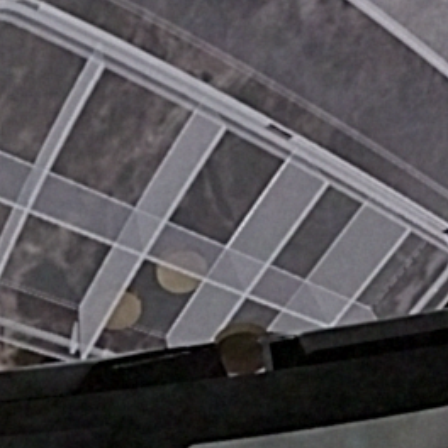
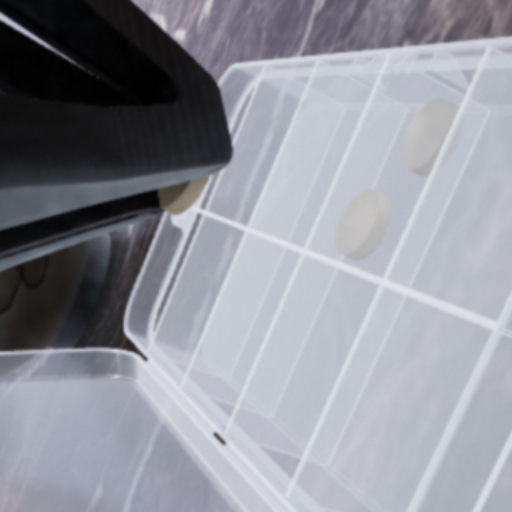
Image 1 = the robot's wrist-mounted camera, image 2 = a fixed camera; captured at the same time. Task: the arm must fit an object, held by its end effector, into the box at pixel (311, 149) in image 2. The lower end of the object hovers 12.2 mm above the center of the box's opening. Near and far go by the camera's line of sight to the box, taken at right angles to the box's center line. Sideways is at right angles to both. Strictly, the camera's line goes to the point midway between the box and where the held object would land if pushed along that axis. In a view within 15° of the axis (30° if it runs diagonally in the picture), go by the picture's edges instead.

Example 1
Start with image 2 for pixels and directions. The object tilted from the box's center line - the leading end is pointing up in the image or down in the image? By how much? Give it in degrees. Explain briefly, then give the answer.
Leading end at [197, 186]
10 mm back along its center line: [148, 157]
If it were straight, that would be at [143, 163]
The difference has a component of 7.8 px up in the image
At about 6.25 px/mm, that's 7.8 / 6.25 = 1.2 mm
Its tail end leans asin(1.2 / 10) = 7° that way, so its leading end points down in the image
Answer: 7° down
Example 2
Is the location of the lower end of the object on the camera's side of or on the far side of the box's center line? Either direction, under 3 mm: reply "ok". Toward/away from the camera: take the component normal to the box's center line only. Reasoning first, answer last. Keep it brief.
Image 2: leading end at [197, 186], box at [311, 149]
Image 1: leading end at [241, 339], box at [161, 329]
Let g be the gap along the axis, d the offset away from image 2's camera, and s the offset downward in image 2
s ≈ 13.0 mm
In image 2 it looks 14.6 mm out along the axis: 0.92 g + 0.39 d - 0.02 s = 14.6
In image 1 it looks 15.4 mm across the axis (right is positive): 0.75 d + 0.66 s = 15.4
Solving: g = 12.3 mm, d = 9.1 mm
Answer: Far side
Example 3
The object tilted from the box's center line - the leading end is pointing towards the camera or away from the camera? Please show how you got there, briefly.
If it were straight, the object would be seen about 72° from end-on
It's seen about 65° from end-on
Its tail end leans 72 - 65 = 7° towards the camera, so its leading end points away from the camera
Answer: Away
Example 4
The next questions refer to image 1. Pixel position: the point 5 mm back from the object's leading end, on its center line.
[243, 356]
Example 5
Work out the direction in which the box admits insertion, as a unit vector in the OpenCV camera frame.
[-0.30, -0.59, 0.75]
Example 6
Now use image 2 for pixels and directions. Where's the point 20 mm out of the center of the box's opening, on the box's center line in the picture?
[202, 97]
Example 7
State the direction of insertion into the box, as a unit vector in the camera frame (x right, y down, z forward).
[0.88, 0.30, 0.35]
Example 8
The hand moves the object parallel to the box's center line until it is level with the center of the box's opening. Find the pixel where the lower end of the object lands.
[259, 213]
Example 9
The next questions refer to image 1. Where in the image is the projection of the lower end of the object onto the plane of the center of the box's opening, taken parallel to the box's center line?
[228, 302]
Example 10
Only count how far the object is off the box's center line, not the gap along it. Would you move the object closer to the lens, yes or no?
No
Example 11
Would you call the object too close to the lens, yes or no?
Yes
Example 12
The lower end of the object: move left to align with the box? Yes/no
Yes
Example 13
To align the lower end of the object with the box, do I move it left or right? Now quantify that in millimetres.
15.7 mm left
